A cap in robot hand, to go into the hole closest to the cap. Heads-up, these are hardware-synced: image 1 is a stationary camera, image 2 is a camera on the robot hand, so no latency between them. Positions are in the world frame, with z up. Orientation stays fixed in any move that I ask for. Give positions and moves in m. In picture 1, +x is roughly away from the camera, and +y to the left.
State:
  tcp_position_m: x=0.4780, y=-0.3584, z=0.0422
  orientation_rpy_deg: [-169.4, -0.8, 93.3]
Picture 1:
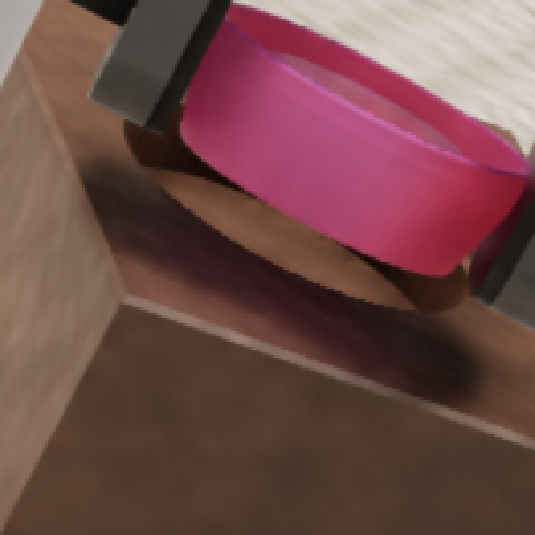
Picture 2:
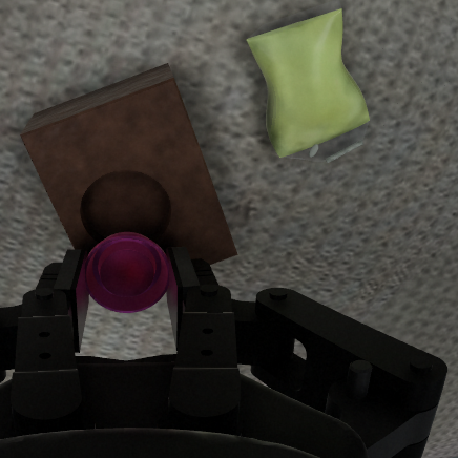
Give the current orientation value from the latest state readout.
[-169.4, -0.8, 93.3]
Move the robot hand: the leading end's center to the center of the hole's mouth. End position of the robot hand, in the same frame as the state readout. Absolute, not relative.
x=0.4957, y=-0.3573, z=0.0354
